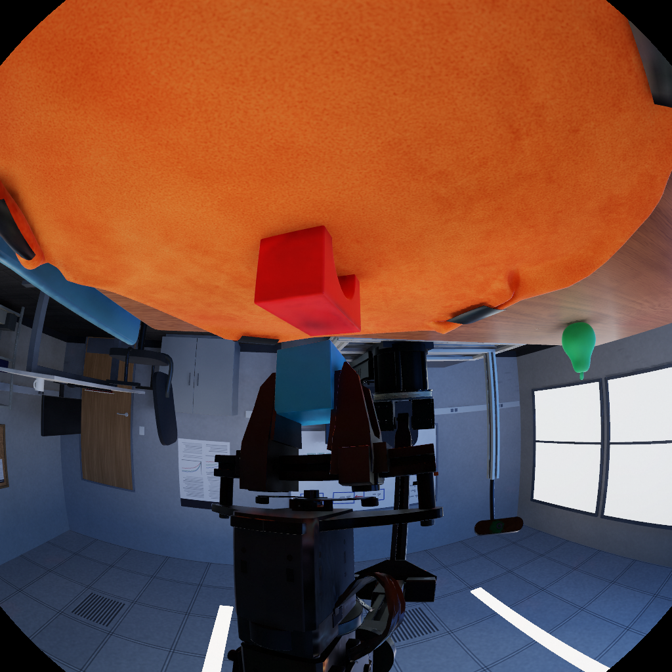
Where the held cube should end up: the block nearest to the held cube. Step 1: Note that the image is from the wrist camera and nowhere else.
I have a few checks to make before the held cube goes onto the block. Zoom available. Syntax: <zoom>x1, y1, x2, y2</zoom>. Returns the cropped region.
<zoom>190, 220, 420, 450</zoom>
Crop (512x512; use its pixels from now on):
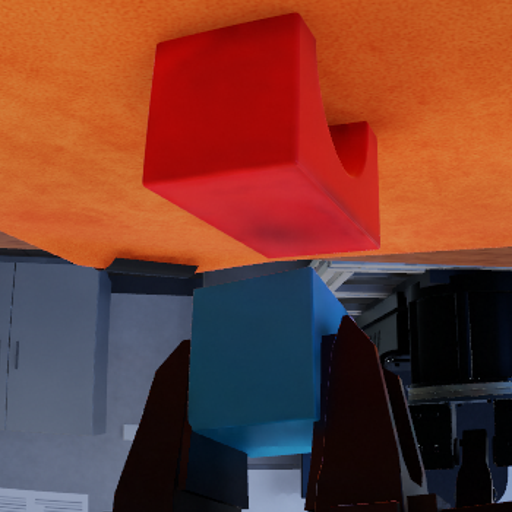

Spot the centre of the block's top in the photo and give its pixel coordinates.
(278, 223)

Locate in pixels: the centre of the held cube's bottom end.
(277, 305)

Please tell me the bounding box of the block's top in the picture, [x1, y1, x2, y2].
[139, 164, 381, 260]

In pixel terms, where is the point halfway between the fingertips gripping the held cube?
(273, 341)

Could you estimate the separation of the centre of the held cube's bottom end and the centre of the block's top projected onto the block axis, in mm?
15

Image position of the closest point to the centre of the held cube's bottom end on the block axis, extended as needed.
(278, 296)

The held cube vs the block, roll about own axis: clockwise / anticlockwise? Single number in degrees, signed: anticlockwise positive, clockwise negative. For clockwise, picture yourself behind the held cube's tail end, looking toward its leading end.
0

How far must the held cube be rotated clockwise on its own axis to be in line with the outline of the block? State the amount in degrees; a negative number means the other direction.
0

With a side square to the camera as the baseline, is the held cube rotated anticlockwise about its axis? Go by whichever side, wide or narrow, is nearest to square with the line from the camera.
Yes

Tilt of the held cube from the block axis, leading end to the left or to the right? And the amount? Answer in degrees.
1° left

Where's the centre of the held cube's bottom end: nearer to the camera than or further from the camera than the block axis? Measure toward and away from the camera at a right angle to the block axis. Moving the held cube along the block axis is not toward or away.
Further

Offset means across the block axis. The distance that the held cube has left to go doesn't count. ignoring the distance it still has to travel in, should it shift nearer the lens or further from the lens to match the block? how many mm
nearer the lens, 11 mm

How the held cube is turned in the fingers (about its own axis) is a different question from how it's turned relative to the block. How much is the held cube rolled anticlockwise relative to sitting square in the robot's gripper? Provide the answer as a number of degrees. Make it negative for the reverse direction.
-1

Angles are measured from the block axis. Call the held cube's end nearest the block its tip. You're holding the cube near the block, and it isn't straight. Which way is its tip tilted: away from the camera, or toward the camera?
away
